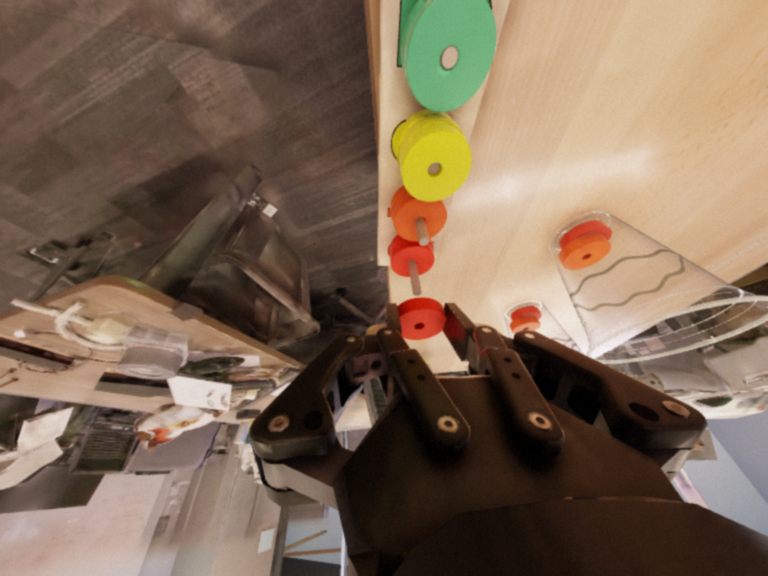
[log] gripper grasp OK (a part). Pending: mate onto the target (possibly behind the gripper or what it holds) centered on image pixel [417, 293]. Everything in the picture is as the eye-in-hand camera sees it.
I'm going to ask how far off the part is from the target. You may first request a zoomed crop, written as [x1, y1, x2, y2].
[380, 260, 480, 360]
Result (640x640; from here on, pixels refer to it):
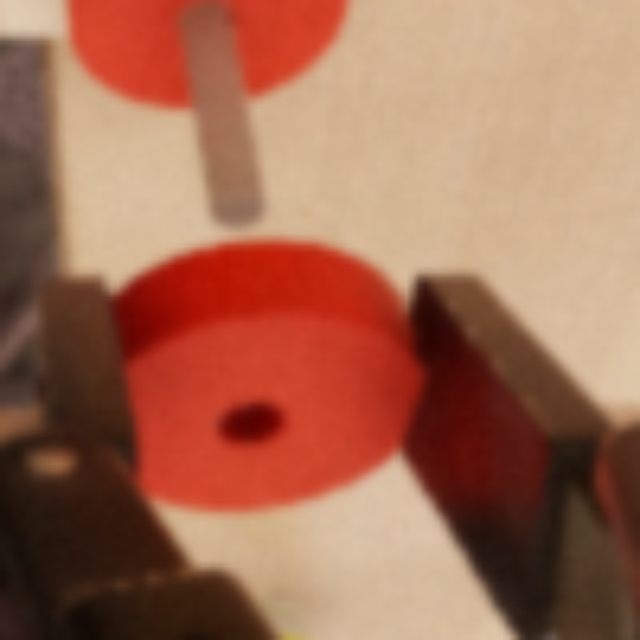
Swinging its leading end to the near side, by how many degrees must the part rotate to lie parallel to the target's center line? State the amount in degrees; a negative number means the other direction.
7
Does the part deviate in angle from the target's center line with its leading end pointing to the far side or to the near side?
Far side
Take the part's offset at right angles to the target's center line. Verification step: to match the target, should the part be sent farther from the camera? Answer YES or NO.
NO
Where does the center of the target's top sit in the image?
[239, 214]
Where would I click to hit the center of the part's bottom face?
[242, 346]
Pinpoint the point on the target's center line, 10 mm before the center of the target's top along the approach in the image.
[252, 285]
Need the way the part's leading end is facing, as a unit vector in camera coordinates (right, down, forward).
[-0.05, -0.72, 0.70]
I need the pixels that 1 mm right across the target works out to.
8.6
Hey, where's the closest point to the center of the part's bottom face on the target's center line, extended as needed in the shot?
[261, 332]
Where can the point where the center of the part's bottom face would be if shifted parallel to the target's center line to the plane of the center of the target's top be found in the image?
[222, 228]
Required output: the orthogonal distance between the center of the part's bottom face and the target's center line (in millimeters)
3.2 mm
